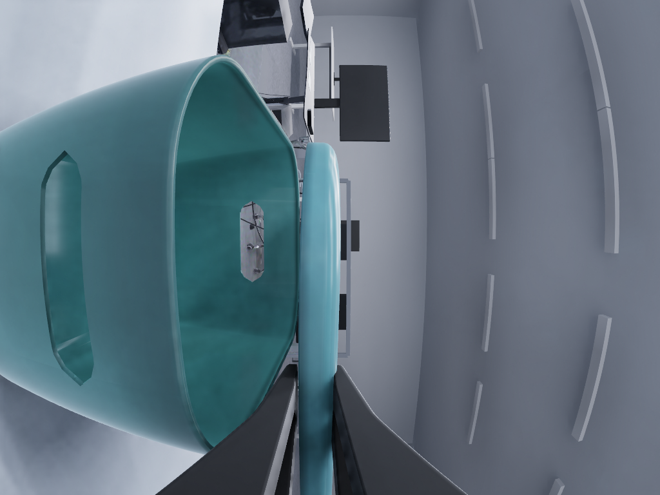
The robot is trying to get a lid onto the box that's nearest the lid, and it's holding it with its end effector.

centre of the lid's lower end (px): (308, 307)
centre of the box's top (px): (272, 249)
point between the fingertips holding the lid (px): (314, 377)
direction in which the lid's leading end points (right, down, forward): [-1.00, -0.02, -0.04]
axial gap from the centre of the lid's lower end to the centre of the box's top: 20.5 mm
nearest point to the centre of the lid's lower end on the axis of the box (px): (305, 249)
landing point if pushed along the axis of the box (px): (277, 306)
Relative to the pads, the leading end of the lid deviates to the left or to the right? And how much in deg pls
90 degrees left
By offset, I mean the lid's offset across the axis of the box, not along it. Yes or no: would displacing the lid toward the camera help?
Yes
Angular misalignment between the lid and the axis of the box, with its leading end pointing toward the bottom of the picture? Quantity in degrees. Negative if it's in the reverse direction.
-1
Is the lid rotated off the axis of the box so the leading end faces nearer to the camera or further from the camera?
nearer
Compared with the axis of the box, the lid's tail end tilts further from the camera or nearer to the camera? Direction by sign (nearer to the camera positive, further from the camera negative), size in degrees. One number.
-5
